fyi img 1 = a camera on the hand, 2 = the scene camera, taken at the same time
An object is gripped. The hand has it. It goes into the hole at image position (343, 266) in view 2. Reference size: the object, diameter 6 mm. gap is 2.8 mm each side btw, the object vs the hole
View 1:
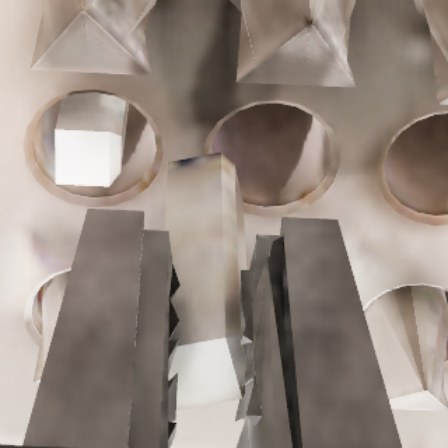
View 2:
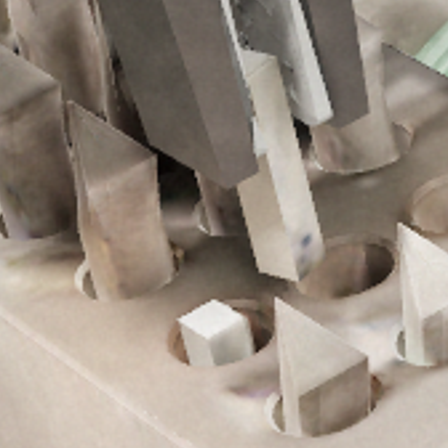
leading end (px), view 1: (206,183)
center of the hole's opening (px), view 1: (271,160)
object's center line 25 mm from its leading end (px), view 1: (207,358)
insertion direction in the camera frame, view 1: [-0.02, -0.51, 0.86]
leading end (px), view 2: (295,263)
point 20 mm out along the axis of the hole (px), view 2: (307,119)
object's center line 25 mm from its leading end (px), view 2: (247,73)
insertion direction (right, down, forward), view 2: [0.22, 0.82, 0.52]
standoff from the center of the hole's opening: 3.9 mm
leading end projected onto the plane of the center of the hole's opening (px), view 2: (302,291)
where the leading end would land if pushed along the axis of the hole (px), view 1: (207,160)

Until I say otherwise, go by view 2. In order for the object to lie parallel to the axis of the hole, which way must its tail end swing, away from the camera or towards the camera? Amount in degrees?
towards, 1.4 degrees

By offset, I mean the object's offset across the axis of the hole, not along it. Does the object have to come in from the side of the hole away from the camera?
No

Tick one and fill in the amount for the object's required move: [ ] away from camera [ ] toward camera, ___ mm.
Away from camera, 3.2 mm

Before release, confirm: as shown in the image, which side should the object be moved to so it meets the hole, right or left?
Right

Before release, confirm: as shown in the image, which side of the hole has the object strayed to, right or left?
Left

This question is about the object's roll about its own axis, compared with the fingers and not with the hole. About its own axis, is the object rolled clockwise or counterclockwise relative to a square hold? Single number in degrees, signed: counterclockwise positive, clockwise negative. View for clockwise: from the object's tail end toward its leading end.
15.9
